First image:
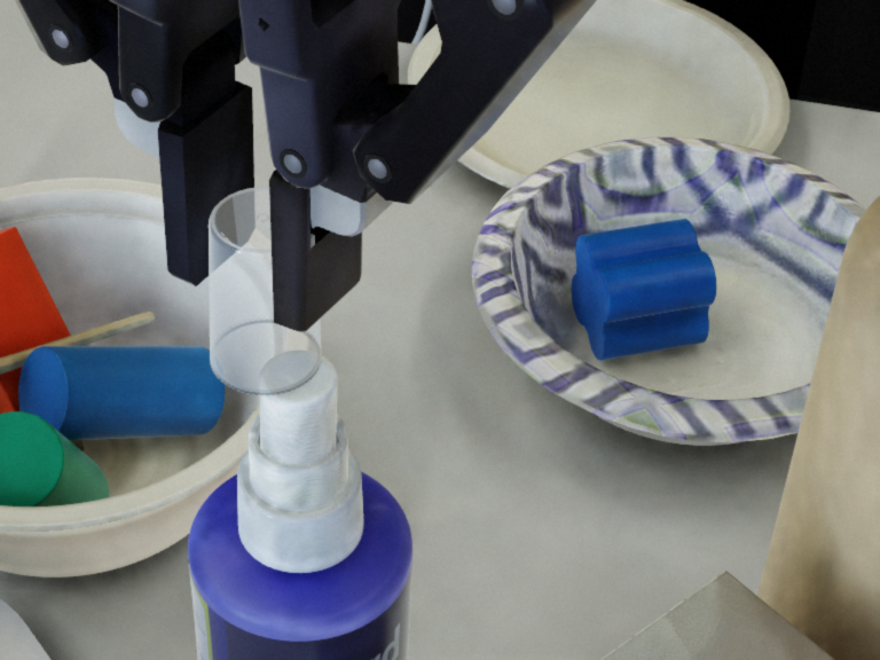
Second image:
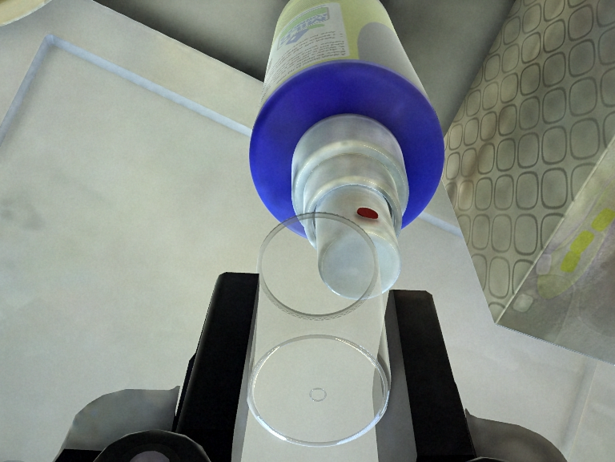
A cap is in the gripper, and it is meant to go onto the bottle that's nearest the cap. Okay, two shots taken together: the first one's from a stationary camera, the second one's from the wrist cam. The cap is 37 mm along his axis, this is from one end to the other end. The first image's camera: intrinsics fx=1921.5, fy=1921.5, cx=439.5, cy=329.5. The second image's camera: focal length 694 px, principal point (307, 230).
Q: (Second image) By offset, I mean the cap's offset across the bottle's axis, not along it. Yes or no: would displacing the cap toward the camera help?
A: No

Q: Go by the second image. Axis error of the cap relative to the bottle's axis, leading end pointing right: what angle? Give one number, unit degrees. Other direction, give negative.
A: 0

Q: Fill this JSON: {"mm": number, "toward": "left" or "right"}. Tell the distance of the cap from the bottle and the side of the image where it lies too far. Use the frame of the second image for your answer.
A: {"mm": 8.0, "toward": "left"}

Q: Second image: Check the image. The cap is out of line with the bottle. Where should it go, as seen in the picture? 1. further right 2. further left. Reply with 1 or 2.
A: 1

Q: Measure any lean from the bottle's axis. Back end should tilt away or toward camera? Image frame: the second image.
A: away

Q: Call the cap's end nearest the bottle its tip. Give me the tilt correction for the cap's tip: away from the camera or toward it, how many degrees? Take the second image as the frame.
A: Toward the camera, 2°
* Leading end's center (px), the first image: (265, 357)
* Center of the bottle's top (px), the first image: (298, 375)
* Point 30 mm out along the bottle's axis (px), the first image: (296, 266)
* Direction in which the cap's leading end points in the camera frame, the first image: [-0.05, 0.74, 0.67]
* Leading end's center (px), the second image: (317, 267)
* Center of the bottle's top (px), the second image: (360, 267)
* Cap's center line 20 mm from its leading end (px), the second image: (317, 327)
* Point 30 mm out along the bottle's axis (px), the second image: (371, 368)
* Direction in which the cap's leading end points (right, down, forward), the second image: [0.01, -0.44, 0.90]
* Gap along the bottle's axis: 0.9 mm
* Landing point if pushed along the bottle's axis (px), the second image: (317, 264)
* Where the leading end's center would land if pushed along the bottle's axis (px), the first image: (265, 360)
